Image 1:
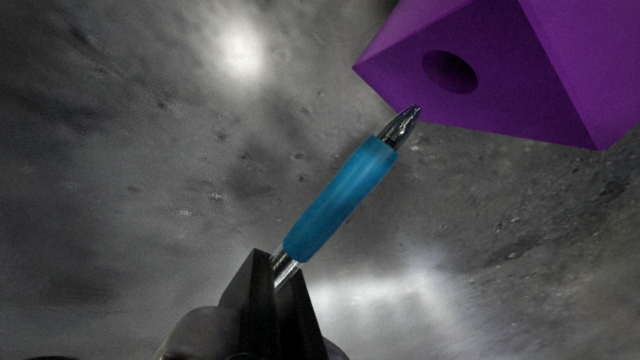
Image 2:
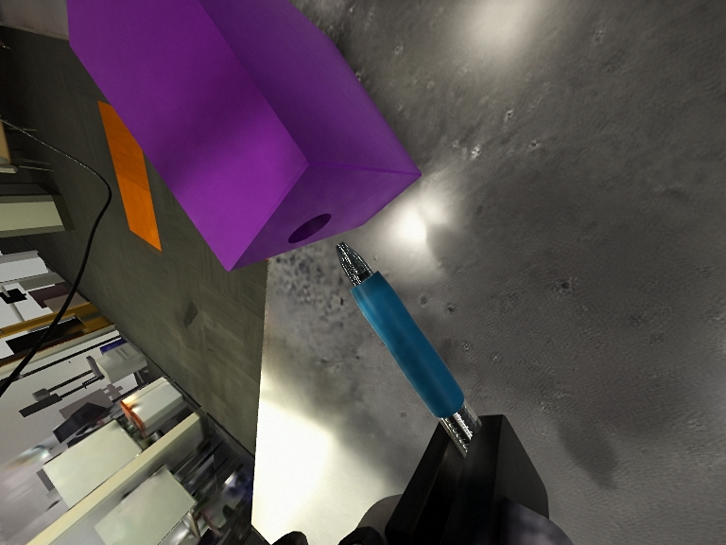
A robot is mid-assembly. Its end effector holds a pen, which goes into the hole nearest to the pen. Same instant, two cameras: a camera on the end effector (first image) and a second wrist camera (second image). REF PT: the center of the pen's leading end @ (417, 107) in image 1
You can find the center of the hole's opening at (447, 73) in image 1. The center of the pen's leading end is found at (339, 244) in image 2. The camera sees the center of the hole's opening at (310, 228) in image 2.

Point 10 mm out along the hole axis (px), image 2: (331, 259)
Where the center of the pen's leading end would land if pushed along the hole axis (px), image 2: (324, 222)
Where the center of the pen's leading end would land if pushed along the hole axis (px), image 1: (439, 81)
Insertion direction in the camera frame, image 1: [0.61, -0.76, -0.24]
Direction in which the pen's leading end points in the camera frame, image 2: [-0.56, -0.83, -0.01]
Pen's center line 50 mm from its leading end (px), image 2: (439, 390)
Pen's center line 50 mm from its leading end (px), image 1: (304, 240)
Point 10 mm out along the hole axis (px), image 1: (415, 111)
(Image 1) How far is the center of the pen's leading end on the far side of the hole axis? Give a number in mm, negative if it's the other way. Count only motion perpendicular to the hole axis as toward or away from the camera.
5
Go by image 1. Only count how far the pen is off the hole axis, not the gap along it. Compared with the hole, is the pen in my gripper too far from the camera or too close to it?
It's too far from the camera.
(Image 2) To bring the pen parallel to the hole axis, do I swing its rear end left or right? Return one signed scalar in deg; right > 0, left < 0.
0.1
